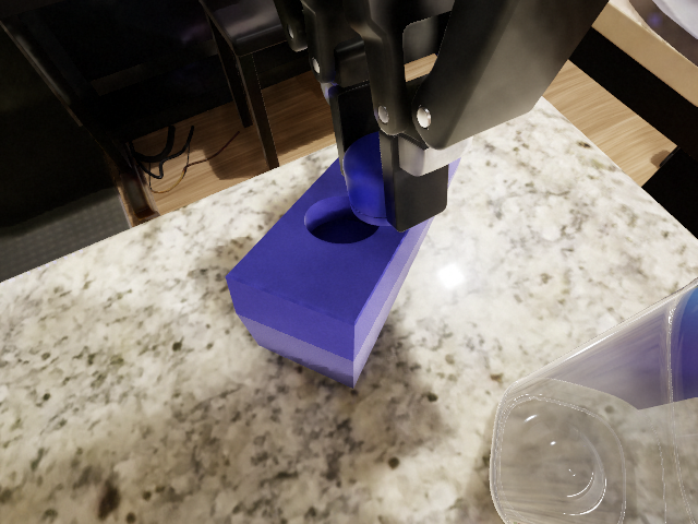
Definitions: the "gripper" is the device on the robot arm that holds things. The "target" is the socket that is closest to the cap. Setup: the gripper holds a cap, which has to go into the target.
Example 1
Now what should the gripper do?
Swing the cap's tail end 10° to the right and 5° further from the camera, pivoting on its leading end. Move the cap 19 mm to the left and 3 mm further from the camera. Then push it straight in.
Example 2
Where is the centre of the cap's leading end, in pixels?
(389, 198)
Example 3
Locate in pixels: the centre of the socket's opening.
(342, 218)
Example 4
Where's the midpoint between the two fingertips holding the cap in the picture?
(391, 191)
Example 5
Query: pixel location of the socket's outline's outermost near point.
(339, 243)
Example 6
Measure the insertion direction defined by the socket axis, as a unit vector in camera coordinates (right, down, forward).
[-0.01, 0.71, 0.70]
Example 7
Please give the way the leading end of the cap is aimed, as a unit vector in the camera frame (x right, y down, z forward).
[0.18, 0.65, 0.74]
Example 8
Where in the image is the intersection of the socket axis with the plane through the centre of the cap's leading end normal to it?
(342, 193)
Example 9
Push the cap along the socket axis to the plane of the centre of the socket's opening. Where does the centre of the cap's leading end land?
(387, 224)
